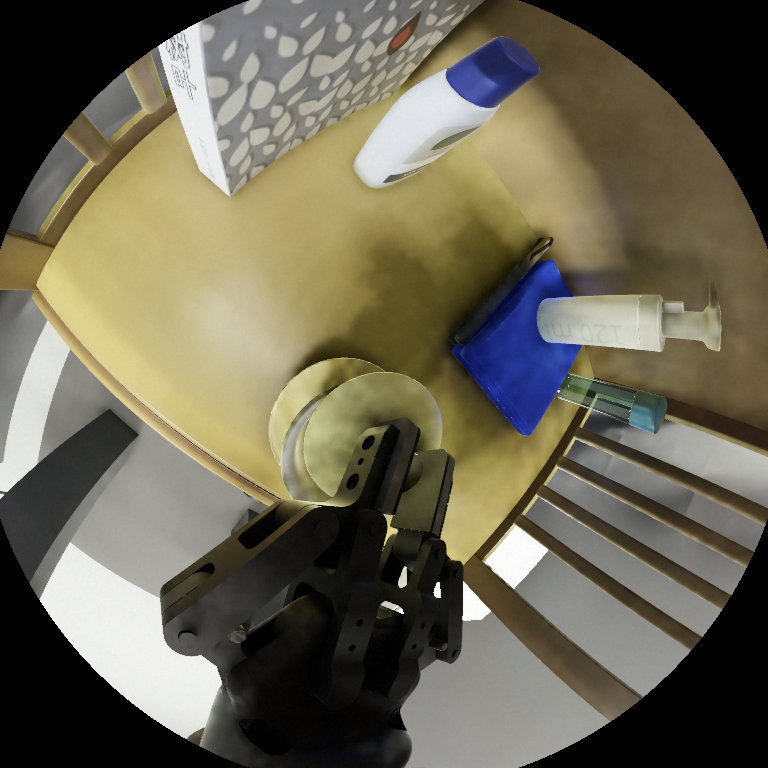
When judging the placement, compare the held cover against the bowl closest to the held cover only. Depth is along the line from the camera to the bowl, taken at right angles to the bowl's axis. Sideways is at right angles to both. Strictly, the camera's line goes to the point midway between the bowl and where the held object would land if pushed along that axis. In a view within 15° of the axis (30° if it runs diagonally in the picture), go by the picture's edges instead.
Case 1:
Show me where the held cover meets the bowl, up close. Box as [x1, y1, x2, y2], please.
[190, 290, 470, 570]
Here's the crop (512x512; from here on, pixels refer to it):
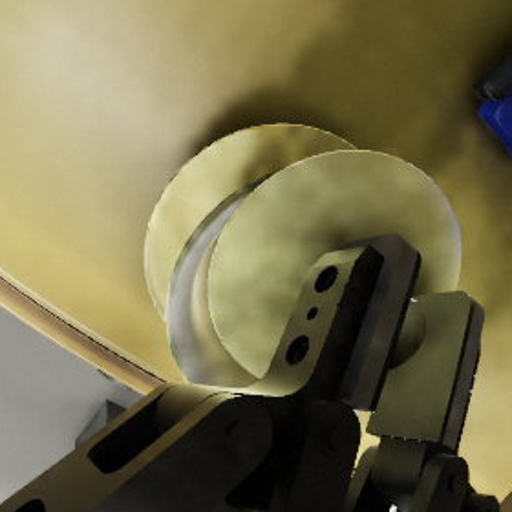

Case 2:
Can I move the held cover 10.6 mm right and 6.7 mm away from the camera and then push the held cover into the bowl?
No. That move goes the wrong way. Tilt the held cover's tail end 2 deg right, pivoting on its leading end. Move the held cover 10.6 mm left and 6.7 mm away from the camera. Then push it straight in.
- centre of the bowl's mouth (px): (318, 310)
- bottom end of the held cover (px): (343, 282)
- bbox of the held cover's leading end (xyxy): [207, 149, 458, 390]
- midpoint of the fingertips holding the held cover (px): (406, 301)
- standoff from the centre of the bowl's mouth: 6.6 mm
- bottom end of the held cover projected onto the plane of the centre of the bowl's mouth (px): (335, 272)
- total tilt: 2 deg
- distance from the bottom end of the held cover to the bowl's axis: 12.5 mm
